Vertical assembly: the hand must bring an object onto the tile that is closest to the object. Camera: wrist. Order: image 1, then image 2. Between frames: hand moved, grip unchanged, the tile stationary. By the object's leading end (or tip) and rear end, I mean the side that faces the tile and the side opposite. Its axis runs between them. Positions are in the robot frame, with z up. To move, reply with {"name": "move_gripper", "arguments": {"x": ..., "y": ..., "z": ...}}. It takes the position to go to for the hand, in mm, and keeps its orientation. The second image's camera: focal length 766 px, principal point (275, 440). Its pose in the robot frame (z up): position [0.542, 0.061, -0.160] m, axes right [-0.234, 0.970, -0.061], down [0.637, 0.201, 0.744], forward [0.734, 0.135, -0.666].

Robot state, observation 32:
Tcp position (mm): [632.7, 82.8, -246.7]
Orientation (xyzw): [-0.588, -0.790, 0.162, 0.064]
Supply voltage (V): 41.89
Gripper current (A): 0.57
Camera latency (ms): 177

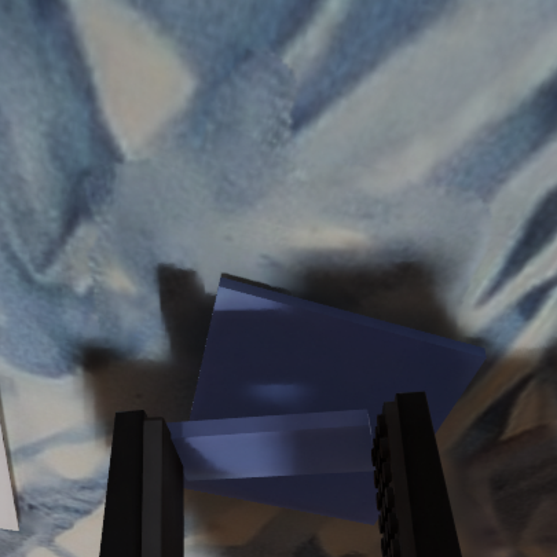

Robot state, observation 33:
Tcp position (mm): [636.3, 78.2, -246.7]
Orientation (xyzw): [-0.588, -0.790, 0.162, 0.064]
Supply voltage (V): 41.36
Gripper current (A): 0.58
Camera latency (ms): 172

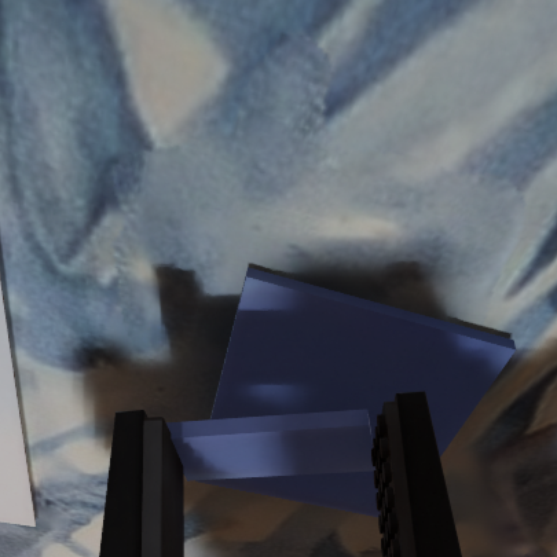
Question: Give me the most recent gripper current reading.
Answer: 0.58 A
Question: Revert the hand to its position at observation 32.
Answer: {"name": "move_gripper", "arguments": {"x": 632.7, "y": 82.8, "z": -246.7}}
